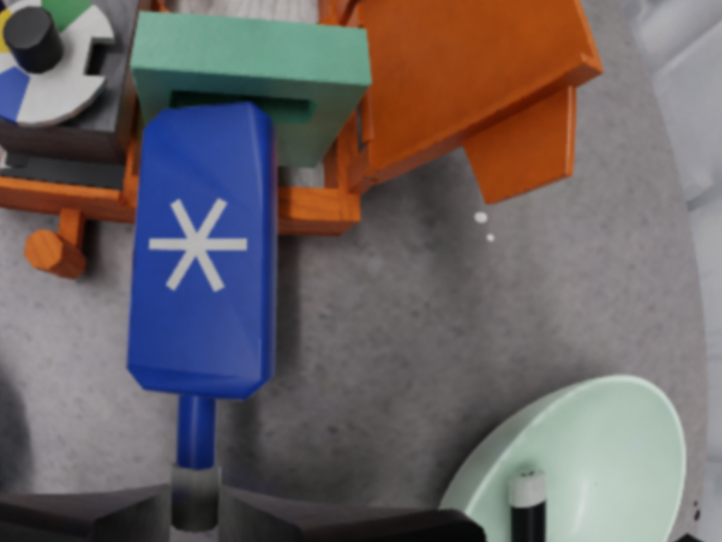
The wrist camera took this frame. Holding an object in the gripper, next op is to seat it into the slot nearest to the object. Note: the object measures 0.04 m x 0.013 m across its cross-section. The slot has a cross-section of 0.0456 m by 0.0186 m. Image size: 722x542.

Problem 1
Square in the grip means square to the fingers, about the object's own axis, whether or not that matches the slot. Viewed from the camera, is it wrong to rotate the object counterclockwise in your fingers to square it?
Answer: Yes
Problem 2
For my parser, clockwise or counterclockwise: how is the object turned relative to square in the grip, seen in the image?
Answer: counterclockwise
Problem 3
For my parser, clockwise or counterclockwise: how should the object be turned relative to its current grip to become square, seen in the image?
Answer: clockwise
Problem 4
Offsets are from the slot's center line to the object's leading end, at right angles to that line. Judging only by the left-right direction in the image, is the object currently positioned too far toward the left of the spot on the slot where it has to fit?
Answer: Yes
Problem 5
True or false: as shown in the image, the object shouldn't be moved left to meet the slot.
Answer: True
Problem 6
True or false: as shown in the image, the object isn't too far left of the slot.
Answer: False
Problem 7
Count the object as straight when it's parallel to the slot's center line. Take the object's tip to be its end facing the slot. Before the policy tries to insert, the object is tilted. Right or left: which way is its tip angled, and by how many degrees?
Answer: Left, 2 degrees
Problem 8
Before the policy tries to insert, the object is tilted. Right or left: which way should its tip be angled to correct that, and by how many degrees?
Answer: Right, 2 degrees
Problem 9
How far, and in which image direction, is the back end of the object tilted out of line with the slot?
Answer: 2° to the right
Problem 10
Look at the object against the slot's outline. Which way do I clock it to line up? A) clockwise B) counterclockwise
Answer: A
